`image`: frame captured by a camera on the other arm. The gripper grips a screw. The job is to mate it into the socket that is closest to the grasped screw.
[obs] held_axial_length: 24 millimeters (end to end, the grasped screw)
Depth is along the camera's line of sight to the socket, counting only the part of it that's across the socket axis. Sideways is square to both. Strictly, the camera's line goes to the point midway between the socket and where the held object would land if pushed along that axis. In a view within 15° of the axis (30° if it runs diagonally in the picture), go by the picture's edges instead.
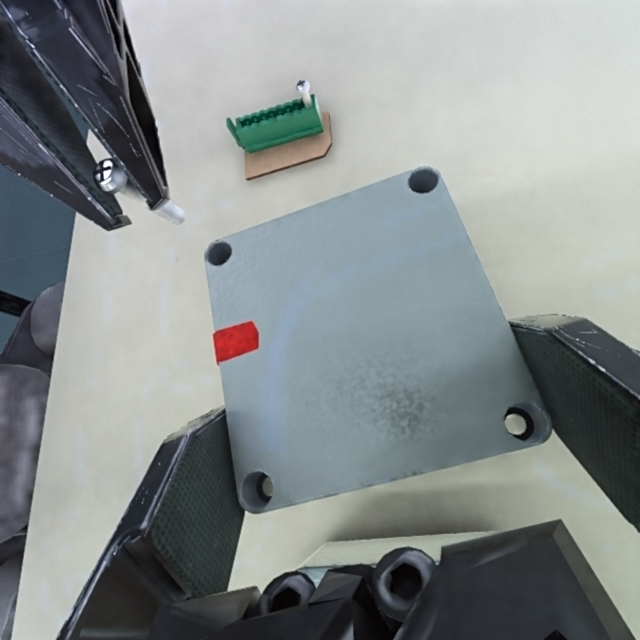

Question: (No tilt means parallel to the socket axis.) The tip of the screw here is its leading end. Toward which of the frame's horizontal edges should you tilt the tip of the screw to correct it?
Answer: Toward the bottom edge

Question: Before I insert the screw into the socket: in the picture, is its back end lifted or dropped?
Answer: Dropped

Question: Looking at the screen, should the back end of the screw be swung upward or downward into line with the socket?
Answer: upward
